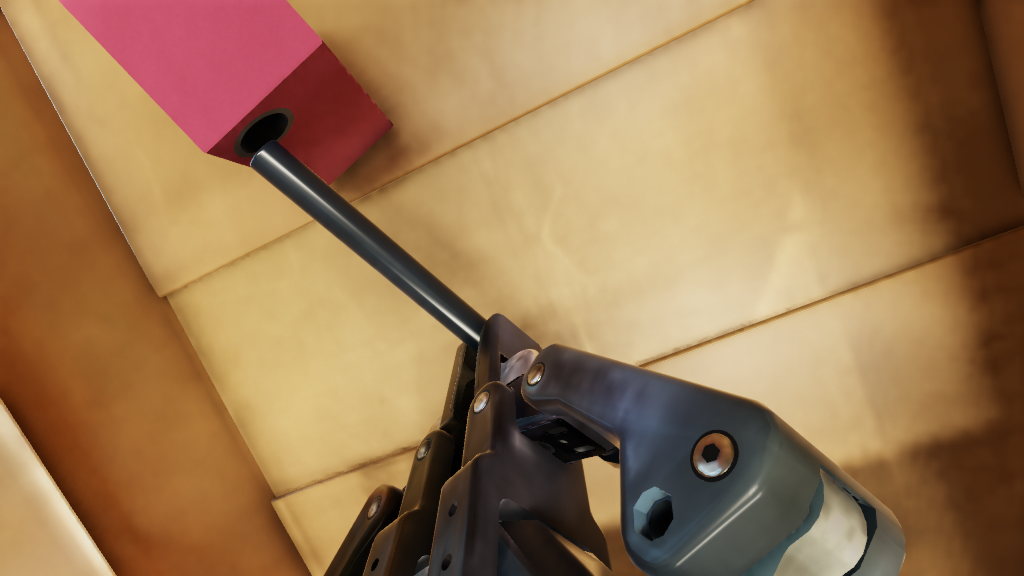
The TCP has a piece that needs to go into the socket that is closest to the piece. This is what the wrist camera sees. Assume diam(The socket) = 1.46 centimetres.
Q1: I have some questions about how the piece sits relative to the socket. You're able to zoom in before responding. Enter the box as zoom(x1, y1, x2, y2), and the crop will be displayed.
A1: zoom(210, 70, 390, 250)
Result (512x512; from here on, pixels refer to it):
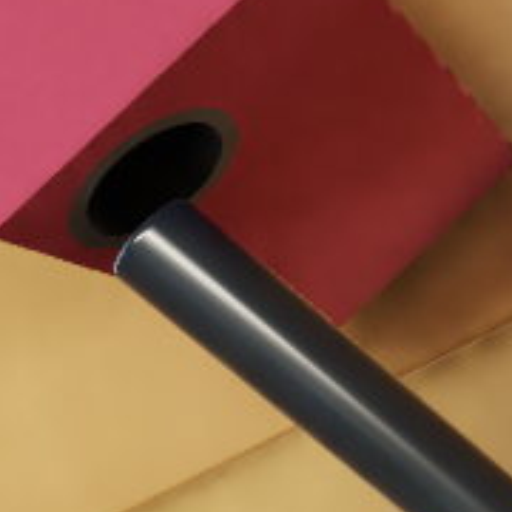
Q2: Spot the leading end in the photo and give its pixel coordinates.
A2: (150, 236)
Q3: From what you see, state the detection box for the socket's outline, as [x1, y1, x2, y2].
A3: [86, 122, 222, 235]
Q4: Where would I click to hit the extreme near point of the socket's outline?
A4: (129, 149)
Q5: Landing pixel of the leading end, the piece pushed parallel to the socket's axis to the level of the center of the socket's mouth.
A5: (129, 214)
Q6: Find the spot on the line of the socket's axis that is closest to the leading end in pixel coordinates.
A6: (177, 202)
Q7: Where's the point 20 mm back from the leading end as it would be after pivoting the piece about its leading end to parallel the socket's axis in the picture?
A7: (300, 395)
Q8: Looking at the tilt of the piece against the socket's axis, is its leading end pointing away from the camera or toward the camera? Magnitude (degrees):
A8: 9 degrees toward
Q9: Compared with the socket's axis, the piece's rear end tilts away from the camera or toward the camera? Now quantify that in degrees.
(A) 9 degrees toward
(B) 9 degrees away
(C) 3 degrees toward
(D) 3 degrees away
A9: B
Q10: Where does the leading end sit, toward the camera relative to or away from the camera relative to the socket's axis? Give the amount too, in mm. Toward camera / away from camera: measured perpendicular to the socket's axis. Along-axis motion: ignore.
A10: 2.2 mm away
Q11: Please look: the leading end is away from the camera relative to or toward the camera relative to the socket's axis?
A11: away
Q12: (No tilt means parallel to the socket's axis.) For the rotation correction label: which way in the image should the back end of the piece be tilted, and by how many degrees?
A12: Left, 7°
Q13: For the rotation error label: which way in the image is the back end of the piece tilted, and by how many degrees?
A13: Right, 7°
